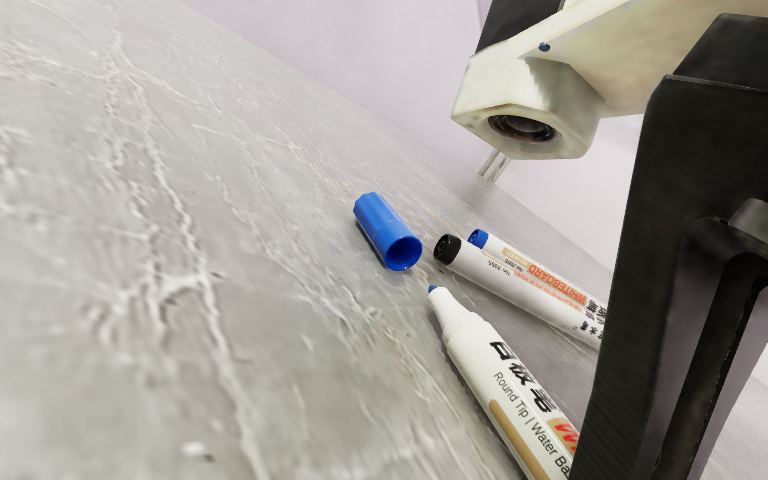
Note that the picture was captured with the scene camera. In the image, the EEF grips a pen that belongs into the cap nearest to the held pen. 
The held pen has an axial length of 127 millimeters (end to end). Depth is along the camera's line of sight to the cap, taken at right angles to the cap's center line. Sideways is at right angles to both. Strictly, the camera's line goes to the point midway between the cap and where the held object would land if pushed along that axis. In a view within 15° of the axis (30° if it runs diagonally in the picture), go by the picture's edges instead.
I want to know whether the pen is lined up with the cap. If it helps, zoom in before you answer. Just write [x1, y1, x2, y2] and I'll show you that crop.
[370, 210, 510, 350]
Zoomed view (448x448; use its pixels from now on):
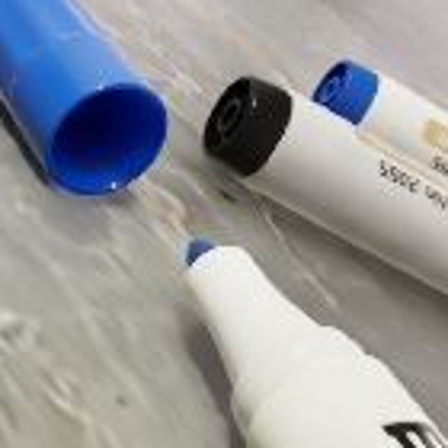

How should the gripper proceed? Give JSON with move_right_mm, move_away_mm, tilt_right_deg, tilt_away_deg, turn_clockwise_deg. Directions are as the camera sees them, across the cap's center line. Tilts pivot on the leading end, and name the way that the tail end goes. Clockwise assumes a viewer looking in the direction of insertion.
{"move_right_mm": -0.8, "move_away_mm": -1.6, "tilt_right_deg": 1, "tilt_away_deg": 1, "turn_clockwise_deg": 0}
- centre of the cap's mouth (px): [107, 141]
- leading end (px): [193, 242]
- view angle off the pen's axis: 47.5 degrees
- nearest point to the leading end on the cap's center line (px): [179, 238]
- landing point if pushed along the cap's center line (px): [120, 145]
